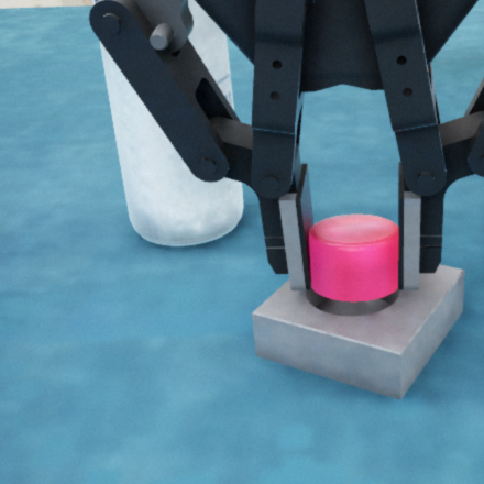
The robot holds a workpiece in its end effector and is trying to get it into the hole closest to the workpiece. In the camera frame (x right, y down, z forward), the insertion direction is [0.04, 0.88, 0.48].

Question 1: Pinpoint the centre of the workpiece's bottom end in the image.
[355, 281]
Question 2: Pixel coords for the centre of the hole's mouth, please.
[352, 290]
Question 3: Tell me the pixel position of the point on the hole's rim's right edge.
[399, 288]
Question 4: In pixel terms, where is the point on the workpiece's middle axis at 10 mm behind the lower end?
[355, 254]
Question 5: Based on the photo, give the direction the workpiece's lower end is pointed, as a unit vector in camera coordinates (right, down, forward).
[0.03, 0.93, 0.38]
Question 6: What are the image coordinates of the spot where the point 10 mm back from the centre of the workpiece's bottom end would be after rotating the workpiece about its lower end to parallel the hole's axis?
[354, 255]
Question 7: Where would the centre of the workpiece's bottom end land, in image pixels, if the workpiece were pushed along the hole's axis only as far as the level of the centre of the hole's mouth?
[355, 293]
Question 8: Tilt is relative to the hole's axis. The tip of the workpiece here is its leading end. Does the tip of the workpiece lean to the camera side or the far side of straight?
It leans to the camera side, by 6.3°.
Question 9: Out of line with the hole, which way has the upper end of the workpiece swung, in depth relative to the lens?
Away from the lens
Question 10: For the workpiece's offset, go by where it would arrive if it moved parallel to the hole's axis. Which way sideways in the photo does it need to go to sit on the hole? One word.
left
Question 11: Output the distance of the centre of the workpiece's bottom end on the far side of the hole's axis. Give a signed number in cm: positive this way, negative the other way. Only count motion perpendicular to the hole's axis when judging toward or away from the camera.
-0.22
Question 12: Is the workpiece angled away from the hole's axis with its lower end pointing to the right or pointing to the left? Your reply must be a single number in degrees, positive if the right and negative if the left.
-0.2
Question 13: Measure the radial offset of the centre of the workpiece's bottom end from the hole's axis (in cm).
0.24 cm
